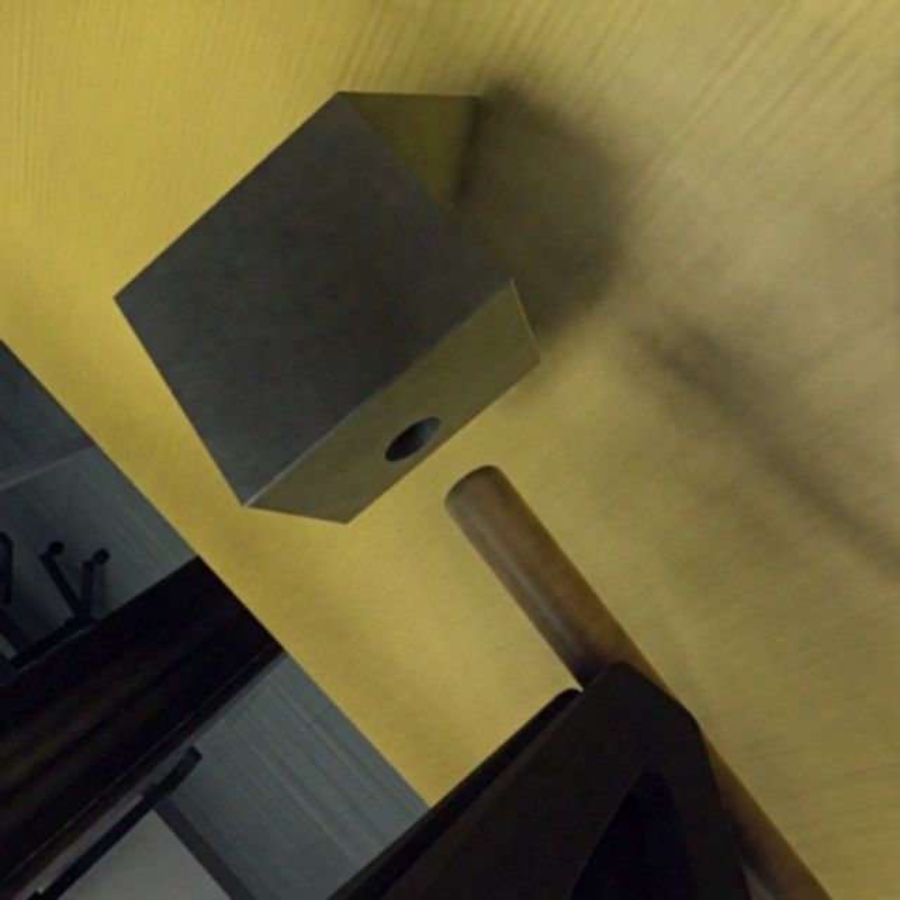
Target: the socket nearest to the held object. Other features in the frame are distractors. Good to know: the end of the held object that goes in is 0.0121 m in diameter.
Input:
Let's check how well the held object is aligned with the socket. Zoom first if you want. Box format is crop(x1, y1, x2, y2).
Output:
crop(240, 300, 610, 670)
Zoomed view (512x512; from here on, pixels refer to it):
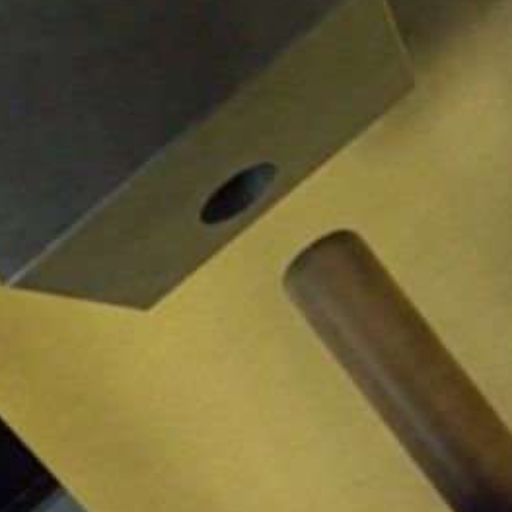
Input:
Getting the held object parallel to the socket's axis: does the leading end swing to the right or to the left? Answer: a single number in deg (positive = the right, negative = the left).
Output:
0
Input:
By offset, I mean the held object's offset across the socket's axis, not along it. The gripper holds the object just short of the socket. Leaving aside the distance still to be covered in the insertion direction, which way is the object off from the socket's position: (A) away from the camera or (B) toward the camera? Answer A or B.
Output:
B
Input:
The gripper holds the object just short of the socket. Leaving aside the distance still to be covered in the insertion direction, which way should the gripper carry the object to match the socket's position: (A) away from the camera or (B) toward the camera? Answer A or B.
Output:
A
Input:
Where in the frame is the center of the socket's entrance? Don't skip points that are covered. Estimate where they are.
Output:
[238, 194]
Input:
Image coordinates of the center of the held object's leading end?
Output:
[313, 252]
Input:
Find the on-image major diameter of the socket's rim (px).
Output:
92
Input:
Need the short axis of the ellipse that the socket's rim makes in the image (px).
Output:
33
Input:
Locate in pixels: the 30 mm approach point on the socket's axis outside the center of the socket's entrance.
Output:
[371, 368]
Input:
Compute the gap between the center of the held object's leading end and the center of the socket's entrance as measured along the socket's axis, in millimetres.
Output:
14.8
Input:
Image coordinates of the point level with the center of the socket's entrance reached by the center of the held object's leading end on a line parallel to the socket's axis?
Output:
[246, 166]
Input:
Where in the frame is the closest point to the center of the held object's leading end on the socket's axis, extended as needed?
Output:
[301, 276]
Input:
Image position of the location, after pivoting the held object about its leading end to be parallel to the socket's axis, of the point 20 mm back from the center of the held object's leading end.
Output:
[413, 380]
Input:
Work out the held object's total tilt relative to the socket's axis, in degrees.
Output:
0
